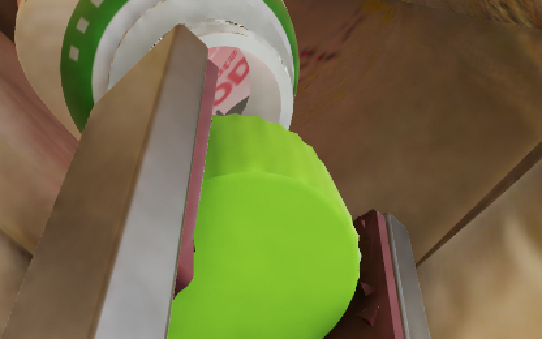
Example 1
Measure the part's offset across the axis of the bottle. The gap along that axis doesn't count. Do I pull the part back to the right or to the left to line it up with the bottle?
right
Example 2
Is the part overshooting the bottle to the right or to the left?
left
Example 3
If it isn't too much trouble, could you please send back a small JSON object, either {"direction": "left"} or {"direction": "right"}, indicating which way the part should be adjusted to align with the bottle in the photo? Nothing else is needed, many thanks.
{"direction": "right"}
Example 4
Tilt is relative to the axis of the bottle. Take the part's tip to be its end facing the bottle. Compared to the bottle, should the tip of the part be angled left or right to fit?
Left.
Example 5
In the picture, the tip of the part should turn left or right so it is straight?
left
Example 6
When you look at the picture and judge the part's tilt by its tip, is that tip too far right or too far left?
The tip is too far right.
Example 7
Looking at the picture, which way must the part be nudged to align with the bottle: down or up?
Up
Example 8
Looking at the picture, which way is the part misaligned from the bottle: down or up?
Down
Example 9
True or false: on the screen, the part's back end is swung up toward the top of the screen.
False
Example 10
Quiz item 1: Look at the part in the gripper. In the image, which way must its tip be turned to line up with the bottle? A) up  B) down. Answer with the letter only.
B
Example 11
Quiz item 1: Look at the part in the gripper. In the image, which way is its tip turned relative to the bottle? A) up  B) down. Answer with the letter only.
A
